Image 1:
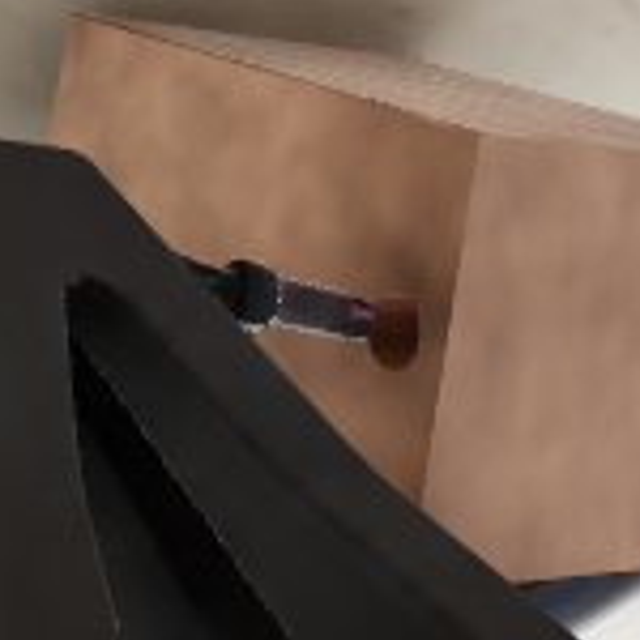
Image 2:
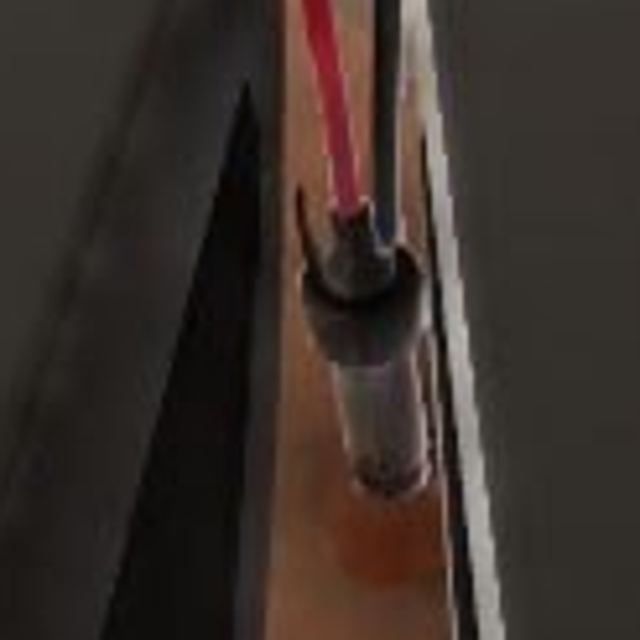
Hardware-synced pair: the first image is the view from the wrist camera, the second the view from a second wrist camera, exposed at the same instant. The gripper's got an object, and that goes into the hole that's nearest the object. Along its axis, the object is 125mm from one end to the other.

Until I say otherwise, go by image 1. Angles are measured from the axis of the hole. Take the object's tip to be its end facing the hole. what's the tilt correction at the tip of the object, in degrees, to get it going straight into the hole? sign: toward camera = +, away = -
-6°

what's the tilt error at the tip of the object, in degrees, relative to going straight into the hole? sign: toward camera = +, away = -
+6°

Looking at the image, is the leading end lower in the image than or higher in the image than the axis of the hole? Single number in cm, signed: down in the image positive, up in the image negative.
-0.07

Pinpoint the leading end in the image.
(367, 321)

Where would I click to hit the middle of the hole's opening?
(395, 329)

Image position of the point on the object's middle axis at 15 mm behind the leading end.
(228, 287)

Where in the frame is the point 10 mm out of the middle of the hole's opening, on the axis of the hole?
(311, 328)

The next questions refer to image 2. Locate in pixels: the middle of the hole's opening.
(399, 523)

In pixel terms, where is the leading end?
(392, 480)

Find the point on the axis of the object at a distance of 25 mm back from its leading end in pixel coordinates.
(337, 99)

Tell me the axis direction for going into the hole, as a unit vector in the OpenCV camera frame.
[0.10, 0.67, 0.74]

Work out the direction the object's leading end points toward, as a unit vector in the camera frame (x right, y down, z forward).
[0.09, 0.80, 0.59]

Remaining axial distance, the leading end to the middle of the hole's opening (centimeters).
0.28 cm

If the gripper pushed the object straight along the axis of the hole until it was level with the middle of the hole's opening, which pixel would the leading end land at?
(397, 506)

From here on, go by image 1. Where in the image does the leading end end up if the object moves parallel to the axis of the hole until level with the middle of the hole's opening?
(390, 321)
